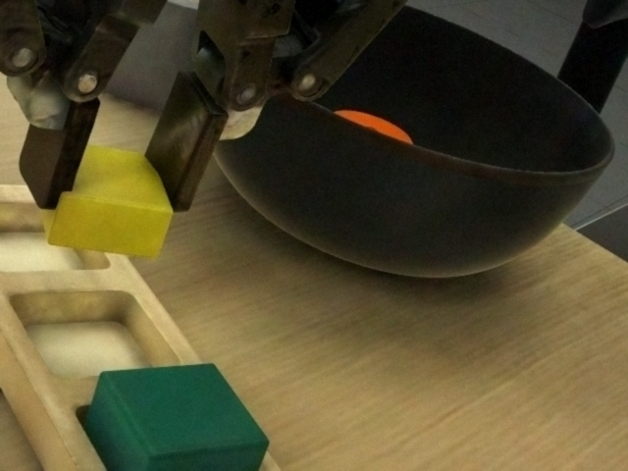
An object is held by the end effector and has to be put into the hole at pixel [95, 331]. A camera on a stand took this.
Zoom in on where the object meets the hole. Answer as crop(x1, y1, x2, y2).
crop(0, 130, 320, 450)
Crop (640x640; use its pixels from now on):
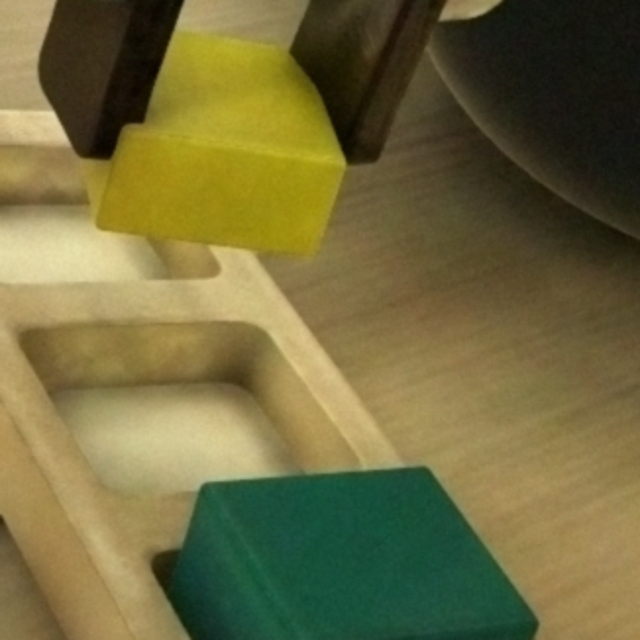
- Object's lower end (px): (189, 186)
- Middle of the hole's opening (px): (190, 402)
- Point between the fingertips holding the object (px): (204, 129)
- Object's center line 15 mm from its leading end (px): (216, 97)
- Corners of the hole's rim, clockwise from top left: (10, 328), (261, 319), (371, 476), (107, 497)
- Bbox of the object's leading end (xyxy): [67, 112, 316, 262]
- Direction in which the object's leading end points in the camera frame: [-0.34, 0.83, 0.45]
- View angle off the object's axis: 60.7°
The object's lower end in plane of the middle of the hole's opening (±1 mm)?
No
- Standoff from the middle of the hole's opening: 24 mm
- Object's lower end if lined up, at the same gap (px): (230, 264)
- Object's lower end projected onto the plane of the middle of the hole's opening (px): (152, 320)
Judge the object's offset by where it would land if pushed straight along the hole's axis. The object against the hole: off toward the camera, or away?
away
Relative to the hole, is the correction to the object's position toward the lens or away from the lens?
Toward the lens
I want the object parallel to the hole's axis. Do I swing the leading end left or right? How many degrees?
Right, 1.3°
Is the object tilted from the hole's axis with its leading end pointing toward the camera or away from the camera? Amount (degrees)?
Away, 0.8°
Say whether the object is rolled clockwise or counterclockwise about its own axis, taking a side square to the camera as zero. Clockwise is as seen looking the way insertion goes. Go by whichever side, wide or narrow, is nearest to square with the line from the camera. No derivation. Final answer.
Counterclockwise
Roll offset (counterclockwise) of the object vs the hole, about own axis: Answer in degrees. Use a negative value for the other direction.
-13.3
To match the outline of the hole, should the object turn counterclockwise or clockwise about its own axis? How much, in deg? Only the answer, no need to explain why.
Counterclockwise, 13.3°
